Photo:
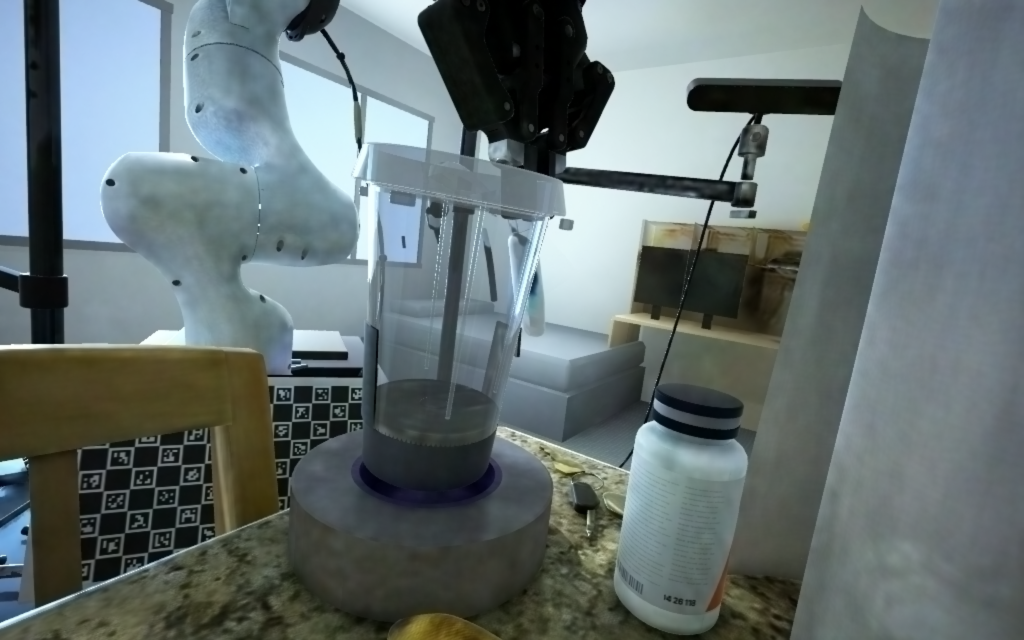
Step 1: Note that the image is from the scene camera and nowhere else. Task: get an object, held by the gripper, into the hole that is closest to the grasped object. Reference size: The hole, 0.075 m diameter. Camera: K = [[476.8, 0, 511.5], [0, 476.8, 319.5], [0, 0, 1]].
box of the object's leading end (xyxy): [361, 427, 488, 493]
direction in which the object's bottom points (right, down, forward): [-0.16, 0.96, 0.22]
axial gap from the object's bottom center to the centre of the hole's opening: 6.2 mm
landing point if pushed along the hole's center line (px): (425, 466)
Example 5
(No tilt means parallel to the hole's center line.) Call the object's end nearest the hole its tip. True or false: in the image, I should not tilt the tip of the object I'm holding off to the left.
True
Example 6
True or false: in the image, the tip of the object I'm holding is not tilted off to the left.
False
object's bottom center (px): (426, 456)
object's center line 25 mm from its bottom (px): (432, 415)
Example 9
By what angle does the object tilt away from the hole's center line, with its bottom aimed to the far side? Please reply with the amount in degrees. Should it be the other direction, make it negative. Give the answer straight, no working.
5
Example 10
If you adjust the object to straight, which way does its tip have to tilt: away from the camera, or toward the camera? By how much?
Toward the camera, 5 degrees
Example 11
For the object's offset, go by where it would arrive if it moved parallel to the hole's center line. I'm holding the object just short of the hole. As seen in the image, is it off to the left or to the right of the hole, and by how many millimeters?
To the left, 1.9 mm
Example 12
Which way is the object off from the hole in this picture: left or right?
left
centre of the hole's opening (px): (428, 468)
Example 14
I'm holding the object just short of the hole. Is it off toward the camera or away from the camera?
It's off away from the camera.
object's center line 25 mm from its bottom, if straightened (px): (430, 413)
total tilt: 6°
